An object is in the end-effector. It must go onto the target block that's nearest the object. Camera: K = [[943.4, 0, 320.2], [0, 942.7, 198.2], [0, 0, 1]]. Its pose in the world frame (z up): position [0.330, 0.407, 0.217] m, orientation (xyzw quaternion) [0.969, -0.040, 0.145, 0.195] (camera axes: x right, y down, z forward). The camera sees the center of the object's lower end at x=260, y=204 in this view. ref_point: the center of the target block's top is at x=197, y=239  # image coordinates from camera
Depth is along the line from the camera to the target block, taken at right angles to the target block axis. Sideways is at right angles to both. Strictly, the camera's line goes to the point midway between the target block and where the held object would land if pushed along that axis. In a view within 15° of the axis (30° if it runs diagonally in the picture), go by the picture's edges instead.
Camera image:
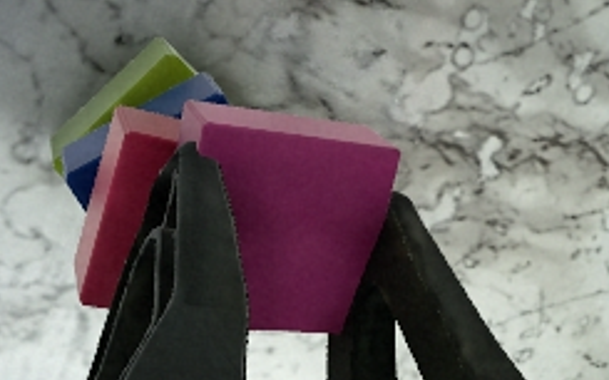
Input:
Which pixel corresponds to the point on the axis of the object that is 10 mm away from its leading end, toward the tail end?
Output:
x=278, y=226
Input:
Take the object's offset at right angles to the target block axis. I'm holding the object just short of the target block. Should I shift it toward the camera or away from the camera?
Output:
I should shift it away from the camera.
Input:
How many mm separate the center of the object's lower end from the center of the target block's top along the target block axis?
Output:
1 mm
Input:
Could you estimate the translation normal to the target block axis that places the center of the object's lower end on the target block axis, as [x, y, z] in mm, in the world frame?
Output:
[-10.2, -5.0, 0.0]
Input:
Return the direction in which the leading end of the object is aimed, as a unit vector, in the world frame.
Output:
[-0.02, -0.05, -1.00]
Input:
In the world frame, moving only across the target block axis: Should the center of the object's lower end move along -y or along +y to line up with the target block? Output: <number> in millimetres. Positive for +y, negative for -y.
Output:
-5
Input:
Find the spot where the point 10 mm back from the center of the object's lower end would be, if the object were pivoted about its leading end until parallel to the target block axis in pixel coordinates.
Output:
x=276, y=229
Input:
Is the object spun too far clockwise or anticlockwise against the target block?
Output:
anticlockwise
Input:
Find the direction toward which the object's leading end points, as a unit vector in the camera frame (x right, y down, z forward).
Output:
[-0.32, -0.32, 0.89]
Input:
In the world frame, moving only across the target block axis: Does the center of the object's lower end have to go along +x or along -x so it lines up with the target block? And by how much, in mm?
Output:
10 mm -x
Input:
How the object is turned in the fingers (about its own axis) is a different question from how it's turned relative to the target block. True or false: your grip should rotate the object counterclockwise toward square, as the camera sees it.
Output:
False
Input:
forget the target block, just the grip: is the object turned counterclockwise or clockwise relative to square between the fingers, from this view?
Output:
counterclockwise
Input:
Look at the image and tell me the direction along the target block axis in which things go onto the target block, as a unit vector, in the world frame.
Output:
[0.00, 0.00, -1.00]
